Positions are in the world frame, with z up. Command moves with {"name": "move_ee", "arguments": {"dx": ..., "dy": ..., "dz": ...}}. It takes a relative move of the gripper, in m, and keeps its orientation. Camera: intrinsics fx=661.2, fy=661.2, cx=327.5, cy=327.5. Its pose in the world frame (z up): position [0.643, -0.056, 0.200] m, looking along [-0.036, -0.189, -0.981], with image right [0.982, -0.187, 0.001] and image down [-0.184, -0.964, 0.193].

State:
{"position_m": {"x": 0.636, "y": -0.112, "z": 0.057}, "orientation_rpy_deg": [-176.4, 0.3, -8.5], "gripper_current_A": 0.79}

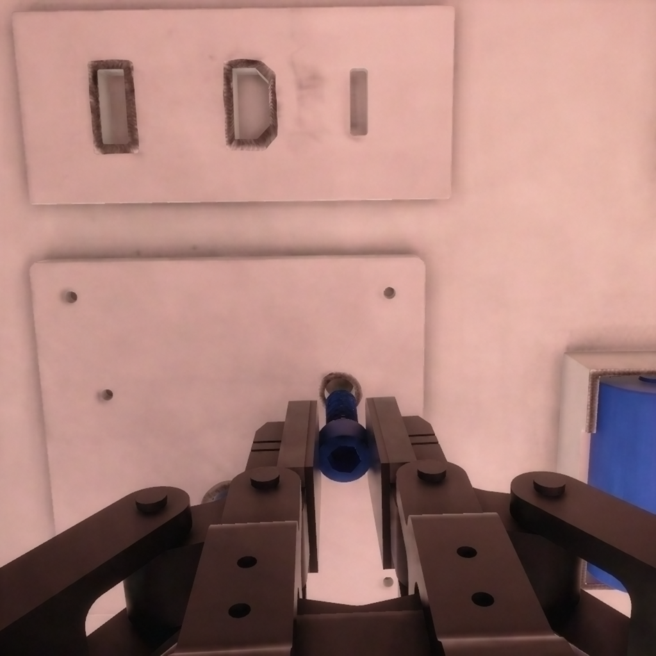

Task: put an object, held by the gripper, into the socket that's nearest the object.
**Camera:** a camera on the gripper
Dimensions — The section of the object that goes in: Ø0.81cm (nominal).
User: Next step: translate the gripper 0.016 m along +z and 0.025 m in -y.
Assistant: {"name": "move_ee", "arguments": {"dx": 0.000, "dy": -0.025, "dz": 0.016}}
